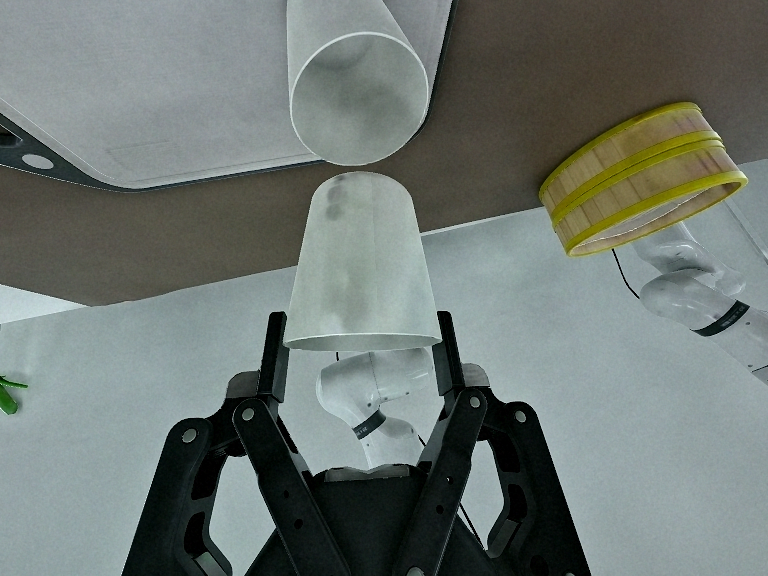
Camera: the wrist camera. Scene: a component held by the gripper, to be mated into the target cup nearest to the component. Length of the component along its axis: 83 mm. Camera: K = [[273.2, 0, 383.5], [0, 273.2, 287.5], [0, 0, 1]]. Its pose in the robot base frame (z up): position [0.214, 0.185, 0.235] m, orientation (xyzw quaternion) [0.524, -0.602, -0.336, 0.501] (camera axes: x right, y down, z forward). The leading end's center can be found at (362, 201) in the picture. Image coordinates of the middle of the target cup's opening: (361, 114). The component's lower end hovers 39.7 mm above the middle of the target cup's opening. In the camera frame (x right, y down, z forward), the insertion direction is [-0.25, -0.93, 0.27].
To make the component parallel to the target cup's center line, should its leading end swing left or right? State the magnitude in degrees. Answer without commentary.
12 degrees left
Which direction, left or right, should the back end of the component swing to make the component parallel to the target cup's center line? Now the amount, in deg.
12 degrees right
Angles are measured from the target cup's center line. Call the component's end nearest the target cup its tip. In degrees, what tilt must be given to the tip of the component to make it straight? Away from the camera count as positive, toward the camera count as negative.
-3°
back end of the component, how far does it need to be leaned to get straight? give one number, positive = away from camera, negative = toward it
+3°
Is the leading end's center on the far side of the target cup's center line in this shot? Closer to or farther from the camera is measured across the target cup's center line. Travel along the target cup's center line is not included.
yes
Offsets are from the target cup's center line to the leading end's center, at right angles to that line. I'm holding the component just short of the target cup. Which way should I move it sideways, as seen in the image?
Right.
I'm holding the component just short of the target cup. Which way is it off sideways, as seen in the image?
Left.
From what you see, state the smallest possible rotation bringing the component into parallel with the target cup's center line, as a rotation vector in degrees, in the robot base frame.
[13, -1, 0]
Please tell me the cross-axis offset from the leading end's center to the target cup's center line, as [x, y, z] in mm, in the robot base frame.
[22.3, -9.3, 0.0]
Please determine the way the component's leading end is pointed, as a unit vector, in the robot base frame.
[-0.01, -0.22, -0.98]
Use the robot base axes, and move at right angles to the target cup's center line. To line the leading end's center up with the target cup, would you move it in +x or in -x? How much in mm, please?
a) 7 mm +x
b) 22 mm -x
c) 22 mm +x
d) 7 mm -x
c
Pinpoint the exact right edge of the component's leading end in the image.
(408, 196)
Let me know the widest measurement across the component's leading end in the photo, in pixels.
92
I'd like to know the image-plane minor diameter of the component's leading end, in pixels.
56
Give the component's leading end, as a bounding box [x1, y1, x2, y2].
[315, 169, 408, 225]
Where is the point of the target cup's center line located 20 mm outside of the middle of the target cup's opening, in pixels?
(370, 142)
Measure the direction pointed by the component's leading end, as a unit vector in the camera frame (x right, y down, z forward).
[-0.03, -0.95, 0.30]
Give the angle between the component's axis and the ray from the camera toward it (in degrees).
55
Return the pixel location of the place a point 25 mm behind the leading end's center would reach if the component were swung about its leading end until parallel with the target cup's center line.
(373, 239)
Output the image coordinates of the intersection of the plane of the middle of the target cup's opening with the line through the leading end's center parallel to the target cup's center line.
(348, 148)
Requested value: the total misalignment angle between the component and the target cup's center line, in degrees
13
